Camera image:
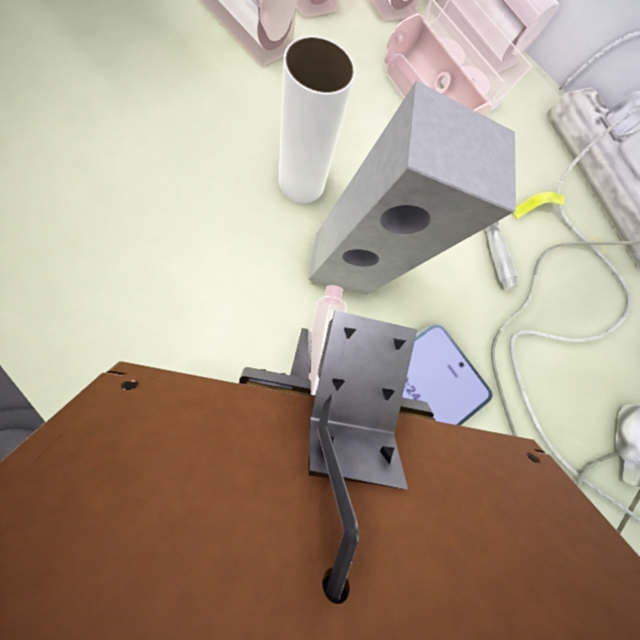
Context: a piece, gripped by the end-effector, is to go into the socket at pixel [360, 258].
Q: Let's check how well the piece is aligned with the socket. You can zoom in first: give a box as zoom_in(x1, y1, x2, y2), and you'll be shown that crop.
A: zoom_in(280, 230, 400, 350)
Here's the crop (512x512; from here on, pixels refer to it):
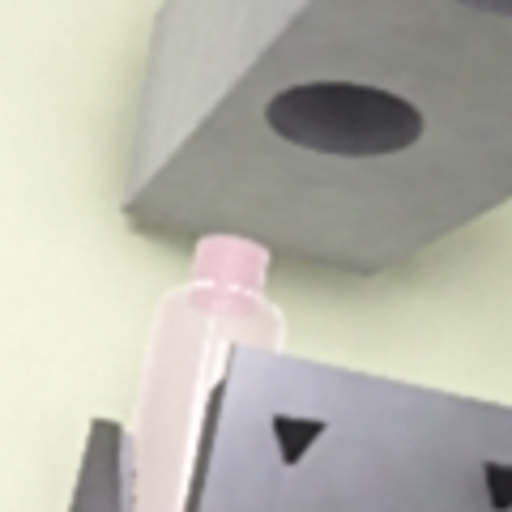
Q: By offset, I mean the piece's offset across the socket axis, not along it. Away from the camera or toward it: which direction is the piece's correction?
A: Toward the camera.
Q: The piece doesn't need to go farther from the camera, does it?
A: No, it doesn't.
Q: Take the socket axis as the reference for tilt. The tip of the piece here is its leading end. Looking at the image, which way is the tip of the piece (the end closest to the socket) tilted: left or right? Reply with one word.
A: right
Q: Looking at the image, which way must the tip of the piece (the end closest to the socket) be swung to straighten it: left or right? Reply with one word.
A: left
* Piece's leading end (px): (233, 248)
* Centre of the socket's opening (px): (343, 121)
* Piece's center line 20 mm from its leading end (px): (210, 372)
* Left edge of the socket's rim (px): (264, 111)
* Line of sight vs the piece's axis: 70.9°
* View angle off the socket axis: 63.4°
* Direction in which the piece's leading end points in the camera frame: [0.19, -0.96, 0.21]
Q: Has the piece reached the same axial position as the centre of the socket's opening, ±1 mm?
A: No
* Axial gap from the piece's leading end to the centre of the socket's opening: 18.4 mm
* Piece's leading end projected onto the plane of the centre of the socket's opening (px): (249, 139)
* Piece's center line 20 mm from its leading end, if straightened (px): (214, 372)
